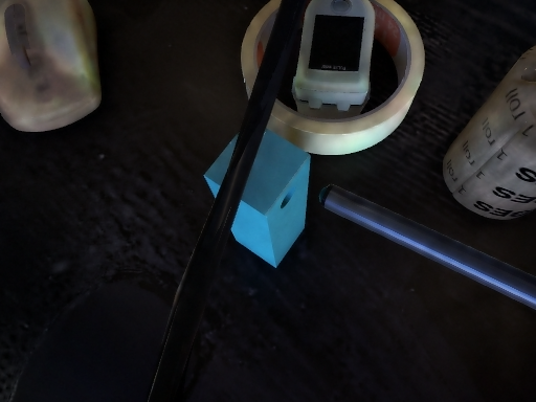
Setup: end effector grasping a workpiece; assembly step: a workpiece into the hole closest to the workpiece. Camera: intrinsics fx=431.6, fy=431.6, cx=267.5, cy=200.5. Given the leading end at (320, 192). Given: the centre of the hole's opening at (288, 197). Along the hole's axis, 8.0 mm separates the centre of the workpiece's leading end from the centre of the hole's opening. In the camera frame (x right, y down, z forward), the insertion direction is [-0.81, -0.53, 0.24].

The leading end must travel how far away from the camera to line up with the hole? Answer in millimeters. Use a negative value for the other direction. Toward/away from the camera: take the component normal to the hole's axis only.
-2.1

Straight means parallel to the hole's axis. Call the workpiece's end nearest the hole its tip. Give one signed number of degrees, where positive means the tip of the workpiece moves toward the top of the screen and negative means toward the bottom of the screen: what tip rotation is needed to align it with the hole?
7

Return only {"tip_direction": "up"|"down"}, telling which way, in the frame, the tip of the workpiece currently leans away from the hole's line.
{"tip_direction": "down"}

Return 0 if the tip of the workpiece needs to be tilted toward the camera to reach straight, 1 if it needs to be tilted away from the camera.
0
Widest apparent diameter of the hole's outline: 27 px
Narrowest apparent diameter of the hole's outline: 6 px
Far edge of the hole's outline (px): (290, 198)
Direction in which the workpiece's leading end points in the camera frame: [-0.84, -0.42, 0.35]
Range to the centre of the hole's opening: 14.6 cm
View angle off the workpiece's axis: 75°
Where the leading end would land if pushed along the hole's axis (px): (300, 179)
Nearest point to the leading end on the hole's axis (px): (308, 210)
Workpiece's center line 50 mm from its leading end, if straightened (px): (456, 277)
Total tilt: 9°
